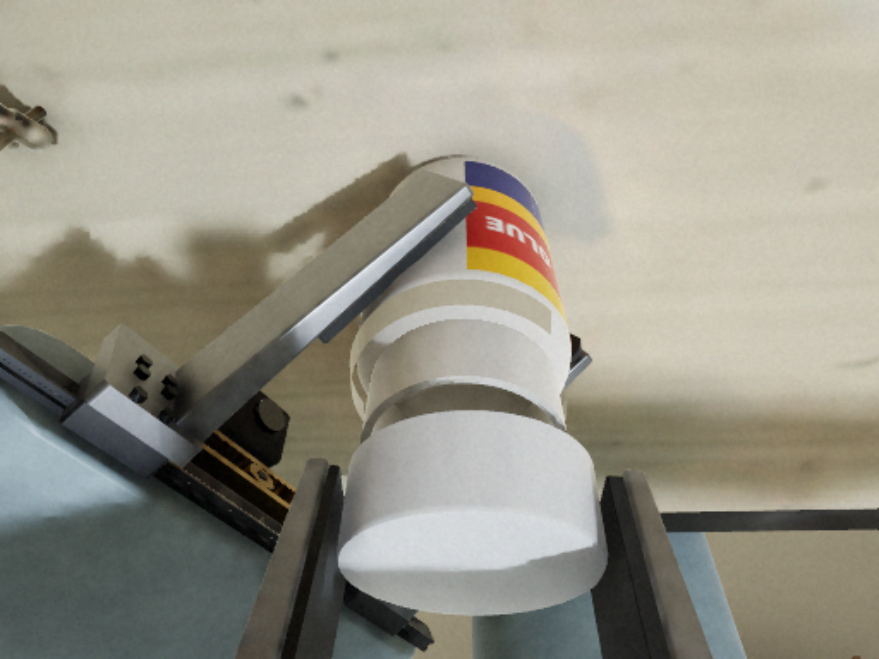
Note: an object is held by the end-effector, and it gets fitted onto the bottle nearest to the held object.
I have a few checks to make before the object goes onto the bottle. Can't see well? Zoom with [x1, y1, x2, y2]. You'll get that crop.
[290, 240, 670, 620]
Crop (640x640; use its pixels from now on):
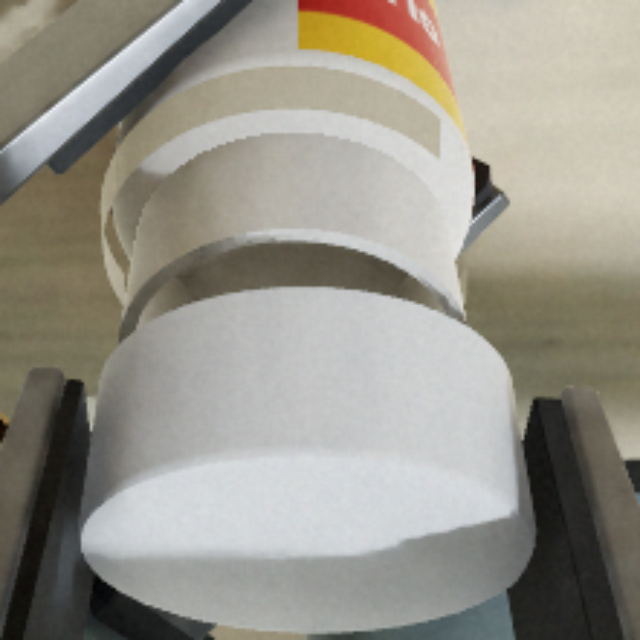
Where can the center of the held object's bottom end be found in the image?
(304, 405)
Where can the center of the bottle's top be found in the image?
(292, 357)
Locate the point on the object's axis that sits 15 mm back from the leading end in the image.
(304, 520)
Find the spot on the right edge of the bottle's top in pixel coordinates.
(470, 358)
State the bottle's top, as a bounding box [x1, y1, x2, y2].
[118, 229, 471, 460]
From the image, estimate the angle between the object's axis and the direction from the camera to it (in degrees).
61 degrees
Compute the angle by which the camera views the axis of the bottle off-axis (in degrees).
50 degrees
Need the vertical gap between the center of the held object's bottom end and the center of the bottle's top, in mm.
7.0 mm
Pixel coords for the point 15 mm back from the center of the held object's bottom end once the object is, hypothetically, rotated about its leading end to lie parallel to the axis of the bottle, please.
(305, 511)
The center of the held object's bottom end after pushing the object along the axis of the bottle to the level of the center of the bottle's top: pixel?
(303, 362)
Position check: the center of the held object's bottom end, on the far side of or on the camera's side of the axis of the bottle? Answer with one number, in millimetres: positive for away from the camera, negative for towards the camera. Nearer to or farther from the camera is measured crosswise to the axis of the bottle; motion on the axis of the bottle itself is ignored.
+0.9
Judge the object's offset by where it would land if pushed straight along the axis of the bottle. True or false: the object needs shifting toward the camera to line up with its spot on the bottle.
True
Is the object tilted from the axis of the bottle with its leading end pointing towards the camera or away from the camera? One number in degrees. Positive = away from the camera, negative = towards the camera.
-8
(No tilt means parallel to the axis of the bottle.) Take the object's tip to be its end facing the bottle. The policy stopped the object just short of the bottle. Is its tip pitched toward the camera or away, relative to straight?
Its tip is pitched toward the camera.
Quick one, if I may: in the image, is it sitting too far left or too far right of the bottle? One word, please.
right
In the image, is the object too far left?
No
